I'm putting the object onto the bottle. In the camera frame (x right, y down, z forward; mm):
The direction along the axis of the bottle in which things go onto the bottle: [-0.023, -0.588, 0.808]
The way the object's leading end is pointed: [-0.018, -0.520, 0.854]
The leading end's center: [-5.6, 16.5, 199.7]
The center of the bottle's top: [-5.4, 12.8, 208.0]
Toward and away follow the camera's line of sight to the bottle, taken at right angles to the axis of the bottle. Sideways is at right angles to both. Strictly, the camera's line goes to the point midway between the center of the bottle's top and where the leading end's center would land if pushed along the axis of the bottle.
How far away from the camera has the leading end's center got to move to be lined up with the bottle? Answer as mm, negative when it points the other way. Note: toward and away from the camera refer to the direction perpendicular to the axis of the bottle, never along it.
+1.9

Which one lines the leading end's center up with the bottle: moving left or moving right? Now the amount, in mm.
right, 0.5 mm

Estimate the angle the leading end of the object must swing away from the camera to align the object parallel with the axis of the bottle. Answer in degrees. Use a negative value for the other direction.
-5

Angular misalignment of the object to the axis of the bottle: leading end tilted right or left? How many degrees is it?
0°
